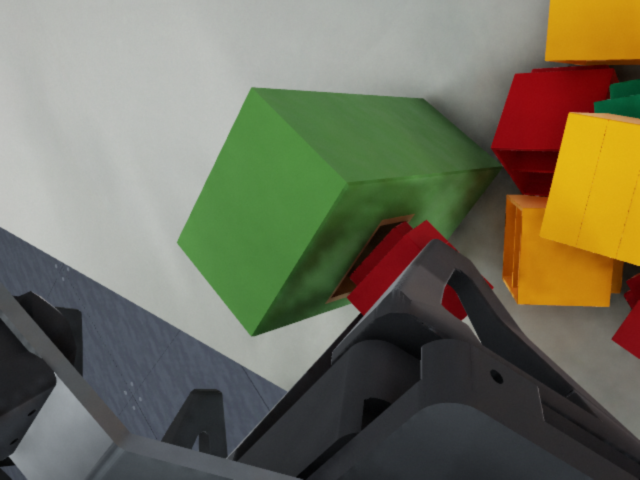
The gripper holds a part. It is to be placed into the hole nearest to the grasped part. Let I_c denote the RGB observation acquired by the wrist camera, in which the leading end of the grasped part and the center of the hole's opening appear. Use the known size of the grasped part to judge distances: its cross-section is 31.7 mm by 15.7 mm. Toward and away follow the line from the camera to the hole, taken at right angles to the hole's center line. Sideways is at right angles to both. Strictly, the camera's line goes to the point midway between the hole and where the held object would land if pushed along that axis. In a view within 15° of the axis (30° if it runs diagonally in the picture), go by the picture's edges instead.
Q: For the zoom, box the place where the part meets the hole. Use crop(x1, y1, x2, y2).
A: crop(270, 150, 490, 370)
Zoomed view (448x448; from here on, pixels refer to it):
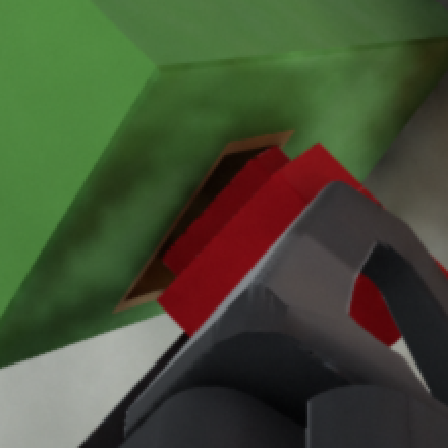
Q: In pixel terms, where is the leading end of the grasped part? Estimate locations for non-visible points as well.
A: (215,201)
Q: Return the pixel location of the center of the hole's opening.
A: (202,222)
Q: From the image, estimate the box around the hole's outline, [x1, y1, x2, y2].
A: [124, 142, 282, 301]
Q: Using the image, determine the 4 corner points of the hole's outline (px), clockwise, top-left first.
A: (224,154), (282,142), (183,282), (124,301)
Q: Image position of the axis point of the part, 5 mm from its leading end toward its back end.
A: (238,224)
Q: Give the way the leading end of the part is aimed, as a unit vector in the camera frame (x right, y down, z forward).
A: [-0.68, -0.71, 0.17]
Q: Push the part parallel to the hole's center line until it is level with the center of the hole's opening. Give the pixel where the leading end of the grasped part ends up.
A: (203,188)
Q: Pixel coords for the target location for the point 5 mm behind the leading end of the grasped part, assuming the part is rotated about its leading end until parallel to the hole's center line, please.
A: (237,223)
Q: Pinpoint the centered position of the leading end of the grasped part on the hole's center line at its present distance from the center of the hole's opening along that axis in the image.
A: (214,235)
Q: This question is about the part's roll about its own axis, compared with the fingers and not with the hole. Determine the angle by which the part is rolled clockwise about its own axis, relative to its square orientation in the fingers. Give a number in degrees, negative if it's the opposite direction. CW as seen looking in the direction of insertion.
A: -4
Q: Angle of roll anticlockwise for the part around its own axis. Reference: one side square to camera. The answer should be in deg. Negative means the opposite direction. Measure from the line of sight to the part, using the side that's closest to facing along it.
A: 33
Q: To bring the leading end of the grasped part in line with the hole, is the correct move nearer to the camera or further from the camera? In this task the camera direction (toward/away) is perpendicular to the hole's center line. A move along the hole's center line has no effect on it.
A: further
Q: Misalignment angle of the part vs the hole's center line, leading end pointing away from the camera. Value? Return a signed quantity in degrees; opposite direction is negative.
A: -14
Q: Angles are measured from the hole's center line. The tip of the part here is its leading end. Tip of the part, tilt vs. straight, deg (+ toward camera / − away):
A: 14°
